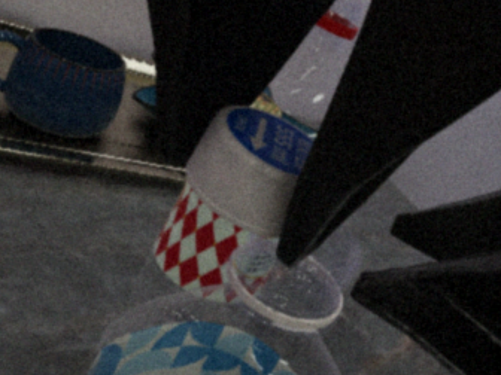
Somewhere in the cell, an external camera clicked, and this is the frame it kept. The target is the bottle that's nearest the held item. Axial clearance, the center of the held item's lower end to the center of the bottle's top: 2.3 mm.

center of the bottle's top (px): (315, 230)
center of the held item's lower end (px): (249, 192)
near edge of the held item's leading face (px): (228, 222)
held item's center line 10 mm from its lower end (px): (269, 158)
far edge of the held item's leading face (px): (265, 168)
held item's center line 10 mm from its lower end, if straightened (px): (267, 156)
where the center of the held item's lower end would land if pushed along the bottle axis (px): (245, 201)
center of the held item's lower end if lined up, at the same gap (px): (319, 222)
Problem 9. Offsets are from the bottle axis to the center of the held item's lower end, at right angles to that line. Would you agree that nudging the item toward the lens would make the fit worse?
Yes
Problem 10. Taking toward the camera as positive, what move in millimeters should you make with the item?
-2.5 mm
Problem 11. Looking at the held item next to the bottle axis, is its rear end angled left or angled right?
right
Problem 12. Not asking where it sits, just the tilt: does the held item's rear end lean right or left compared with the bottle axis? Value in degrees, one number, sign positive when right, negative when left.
4.1
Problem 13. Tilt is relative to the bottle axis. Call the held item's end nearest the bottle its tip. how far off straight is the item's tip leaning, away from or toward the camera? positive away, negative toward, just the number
+2.5°
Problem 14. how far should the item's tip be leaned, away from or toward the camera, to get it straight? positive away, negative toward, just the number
-2.5°
